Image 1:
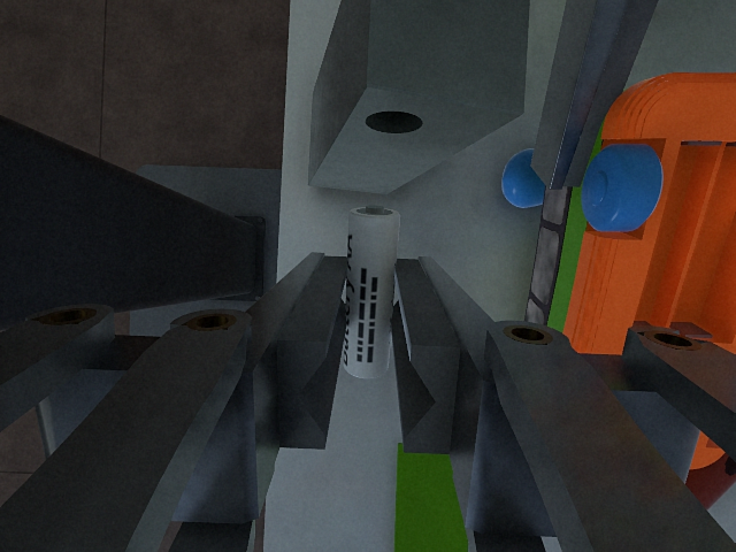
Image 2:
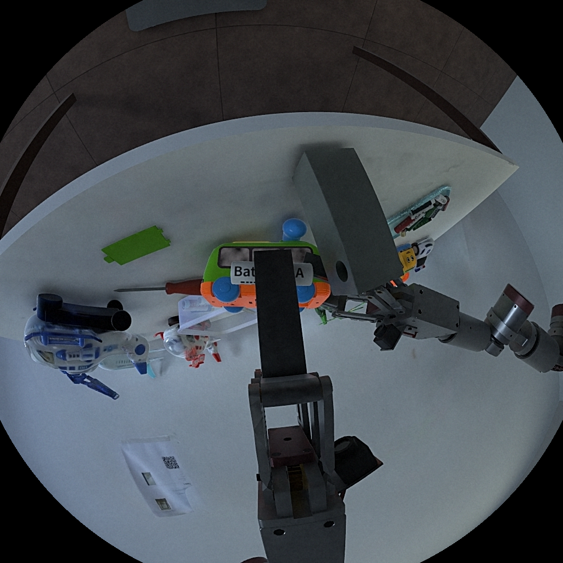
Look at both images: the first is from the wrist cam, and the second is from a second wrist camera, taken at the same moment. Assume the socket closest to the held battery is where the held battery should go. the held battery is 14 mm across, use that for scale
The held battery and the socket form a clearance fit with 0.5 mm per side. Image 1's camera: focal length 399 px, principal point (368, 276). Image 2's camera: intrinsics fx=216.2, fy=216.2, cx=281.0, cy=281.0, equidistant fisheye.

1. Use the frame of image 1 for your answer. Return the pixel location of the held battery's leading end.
(374, 206)
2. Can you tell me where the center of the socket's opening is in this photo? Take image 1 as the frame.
(393, 123)
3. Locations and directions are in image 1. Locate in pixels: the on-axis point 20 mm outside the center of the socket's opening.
(389, 199)
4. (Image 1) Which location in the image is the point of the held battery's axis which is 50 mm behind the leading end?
(365, 366)
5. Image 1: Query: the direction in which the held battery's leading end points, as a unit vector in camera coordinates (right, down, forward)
[0.05, -0.94, -0.34]
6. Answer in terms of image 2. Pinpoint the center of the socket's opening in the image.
(341, 271)
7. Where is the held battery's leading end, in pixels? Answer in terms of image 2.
(312, 274)
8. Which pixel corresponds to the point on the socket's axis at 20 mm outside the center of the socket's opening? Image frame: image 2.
(315, 280)
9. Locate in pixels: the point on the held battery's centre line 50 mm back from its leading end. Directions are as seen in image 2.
(231, 272)
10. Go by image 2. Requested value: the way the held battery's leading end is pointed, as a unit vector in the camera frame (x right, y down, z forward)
[0.99, 0.02, 0.10]
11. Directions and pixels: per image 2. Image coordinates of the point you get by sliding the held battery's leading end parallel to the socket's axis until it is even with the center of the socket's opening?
(341, 265)
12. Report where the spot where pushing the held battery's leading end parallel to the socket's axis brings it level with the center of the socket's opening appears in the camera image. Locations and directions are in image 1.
(379, 126)
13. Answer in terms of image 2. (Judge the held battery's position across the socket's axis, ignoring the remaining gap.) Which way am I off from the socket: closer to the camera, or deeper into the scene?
Closer to the camera.
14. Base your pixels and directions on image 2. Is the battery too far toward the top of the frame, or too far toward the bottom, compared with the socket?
Too far toward the top
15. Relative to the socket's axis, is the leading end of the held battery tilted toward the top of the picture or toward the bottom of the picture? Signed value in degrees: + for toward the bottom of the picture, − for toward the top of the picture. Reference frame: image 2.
19
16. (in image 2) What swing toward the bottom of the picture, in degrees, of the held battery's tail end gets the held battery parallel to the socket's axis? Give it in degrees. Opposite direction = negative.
19
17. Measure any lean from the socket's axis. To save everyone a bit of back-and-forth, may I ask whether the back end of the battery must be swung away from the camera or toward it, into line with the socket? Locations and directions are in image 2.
Toward
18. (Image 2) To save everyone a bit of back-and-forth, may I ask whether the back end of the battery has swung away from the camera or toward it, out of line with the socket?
Away
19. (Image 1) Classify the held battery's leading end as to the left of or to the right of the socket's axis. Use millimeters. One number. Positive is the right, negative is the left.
-3.8
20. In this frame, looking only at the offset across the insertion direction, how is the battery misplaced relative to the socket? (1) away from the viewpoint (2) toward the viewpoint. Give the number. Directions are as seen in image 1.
1
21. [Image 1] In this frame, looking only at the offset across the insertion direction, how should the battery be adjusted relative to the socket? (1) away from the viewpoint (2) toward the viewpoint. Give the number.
2
